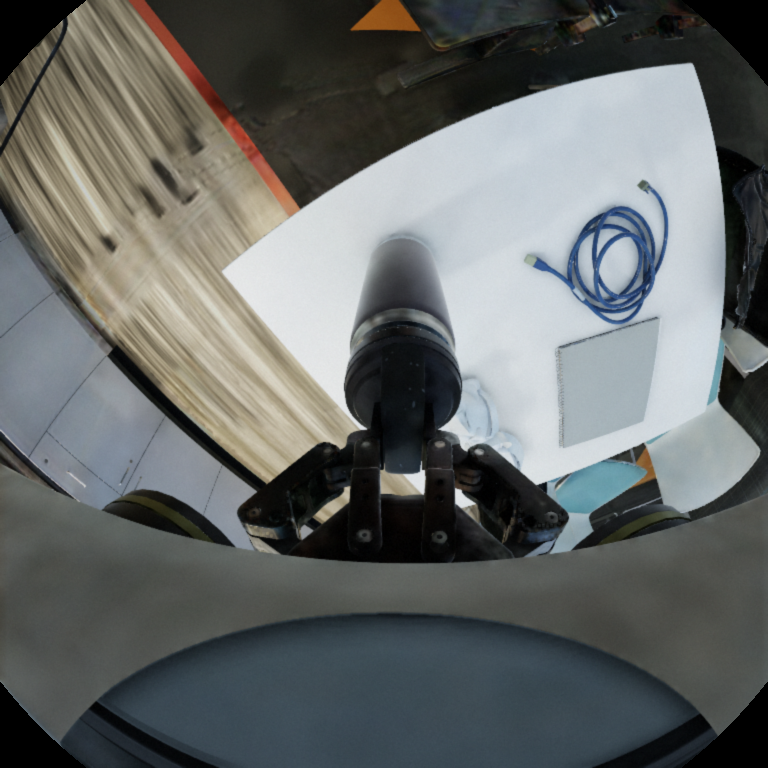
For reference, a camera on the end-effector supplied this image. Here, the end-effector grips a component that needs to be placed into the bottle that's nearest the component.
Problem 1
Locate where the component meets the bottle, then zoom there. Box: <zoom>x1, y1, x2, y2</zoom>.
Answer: <zoom>270, 230, 540, 500</zoom>
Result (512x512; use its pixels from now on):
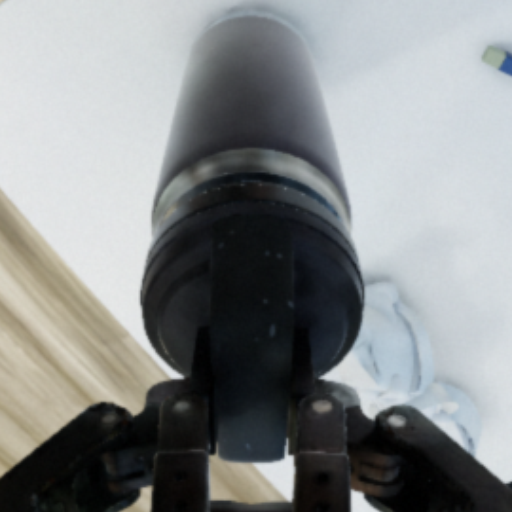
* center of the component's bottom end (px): (252, 261)
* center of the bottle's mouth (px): (251, 256)
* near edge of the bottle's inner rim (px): (251, 180)
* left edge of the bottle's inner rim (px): (163, 256)
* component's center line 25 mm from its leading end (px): (252, 307)
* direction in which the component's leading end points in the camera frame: [0.05, -0.65, 0.75]
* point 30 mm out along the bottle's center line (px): (251, 306)
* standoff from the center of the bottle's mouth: 16.1 mm
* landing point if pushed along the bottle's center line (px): (252, 236)
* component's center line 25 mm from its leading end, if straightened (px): (252, 307)
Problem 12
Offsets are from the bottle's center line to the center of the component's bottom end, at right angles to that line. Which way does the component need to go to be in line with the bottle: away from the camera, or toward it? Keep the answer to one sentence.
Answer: It needs to go away from the camera.
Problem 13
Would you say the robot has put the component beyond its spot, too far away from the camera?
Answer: No
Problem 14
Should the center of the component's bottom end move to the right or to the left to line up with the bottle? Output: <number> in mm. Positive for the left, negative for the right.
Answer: 0.3
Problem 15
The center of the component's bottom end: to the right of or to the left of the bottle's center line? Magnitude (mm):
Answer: 0.3 mm right
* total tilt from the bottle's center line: 0.2°
